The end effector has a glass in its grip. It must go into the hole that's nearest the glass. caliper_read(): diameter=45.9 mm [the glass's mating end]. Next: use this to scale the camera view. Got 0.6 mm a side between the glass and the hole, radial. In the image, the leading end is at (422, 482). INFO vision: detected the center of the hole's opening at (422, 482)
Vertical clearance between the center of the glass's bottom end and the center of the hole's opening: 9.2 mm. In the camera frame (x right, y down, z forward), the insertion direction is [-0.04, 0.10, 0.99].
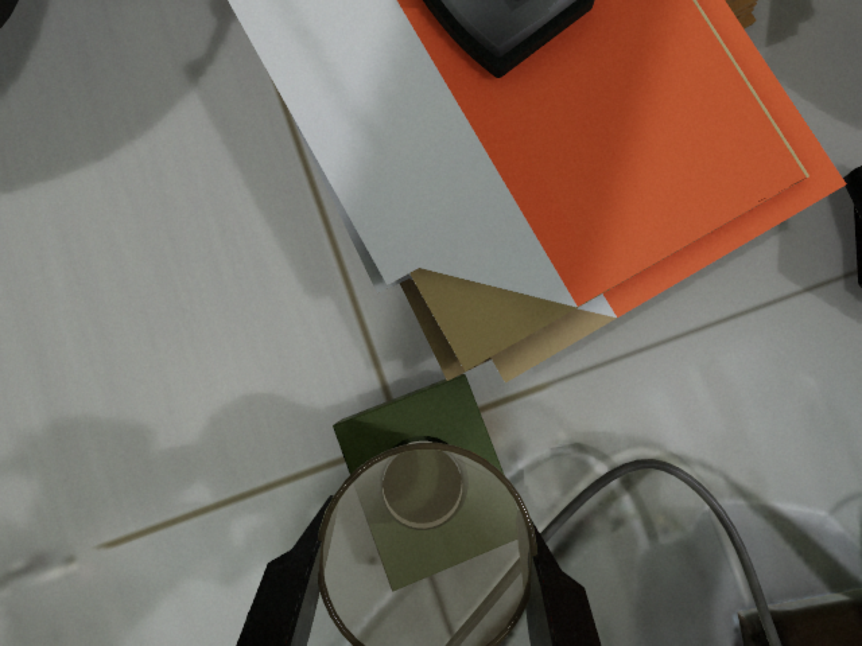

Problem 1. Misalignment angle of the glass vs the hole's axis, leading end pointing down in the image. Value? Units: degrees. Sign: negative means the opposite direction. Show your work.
Leading end at (422, 482)
50 mm back along its center line: (424, 512)
If it were straight, that would be at (425, 512)
The difference has a component of 0.3 px up in the image
At about 2.66 px/mm, that's 0.3 / 2.66 = 0.1 mm
Its tail end leans asin(0.1 / 50) = 0° that way
=> 0
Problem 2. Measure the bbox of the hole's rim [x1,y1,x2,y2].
[376, 435, 468, 530]
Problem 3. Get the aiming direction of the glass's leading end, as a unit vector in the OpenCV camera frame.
[-0.03, 0.10, 0.99]
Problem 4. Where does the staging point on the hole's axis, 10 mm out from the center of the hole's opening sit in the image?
(423, 487)
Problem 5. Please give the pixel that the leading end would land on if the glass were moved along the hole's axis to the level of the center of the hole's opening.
(421, 478)
